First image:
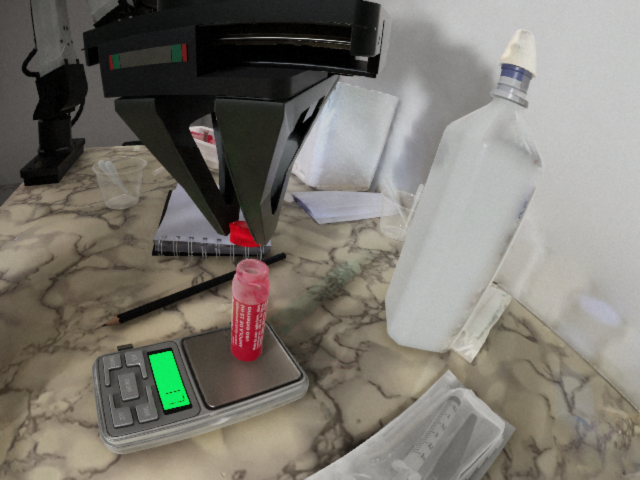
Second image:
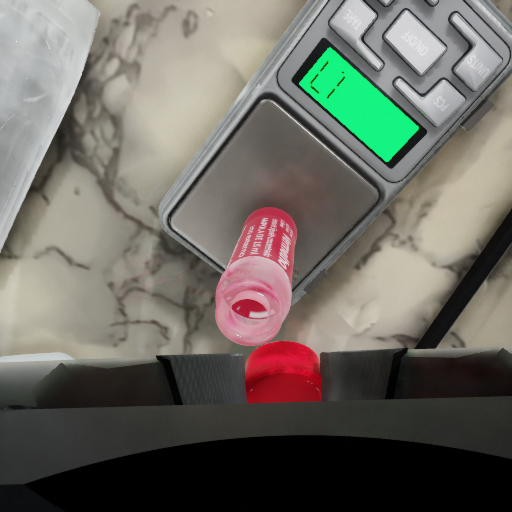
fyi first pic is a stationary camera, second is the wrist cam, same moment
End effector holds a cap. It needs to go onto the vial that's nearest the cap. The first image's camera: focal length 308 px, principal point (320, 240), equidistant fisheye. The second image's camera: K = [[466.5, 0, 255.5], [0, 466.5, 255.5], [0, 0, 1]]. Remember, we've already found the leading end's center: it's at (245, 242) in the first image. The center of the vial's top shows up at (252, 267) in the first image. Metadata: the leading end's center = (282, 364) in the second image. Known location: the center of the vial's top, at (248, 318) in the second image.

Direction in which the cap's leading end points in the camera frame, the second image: [0.01, -0.61, 0.79]
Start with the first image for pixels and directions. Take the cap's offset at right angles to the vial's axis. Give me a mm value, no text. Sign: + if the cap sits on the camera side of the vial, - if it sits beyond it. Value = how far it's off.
-10
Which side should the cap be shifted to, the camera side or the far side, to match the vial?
The camera side, 10 mm.
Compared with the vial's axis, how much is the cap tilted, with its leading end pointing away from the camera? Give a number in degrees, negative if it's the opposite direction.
-16
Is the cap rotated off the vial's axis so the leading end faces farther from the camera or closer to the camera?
Closer
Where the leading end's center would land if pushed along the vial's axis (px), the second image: (284, 346)
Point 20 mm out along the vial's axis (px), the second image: (234, 370)
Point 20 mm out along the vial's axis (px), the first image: (257, 230)
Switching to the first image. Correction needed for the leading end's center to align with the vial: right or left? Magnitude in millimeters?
Right, 5 mm
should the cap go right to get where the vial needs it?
yes
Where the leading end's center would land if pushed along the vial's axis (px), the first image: (244, 254)
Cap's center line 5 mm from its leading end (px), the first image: (247, 232)
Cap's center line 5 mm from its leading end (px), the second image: (283, 383)
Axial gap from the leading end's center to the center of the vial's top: 7 mm
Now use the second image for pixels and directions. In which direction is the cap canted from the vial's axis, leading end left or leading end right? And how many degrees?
Left, 8°
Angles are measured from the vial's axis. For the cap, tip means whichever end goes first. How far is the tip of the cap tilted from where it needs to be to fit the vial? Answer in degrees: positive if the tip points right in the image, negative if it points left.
-8°
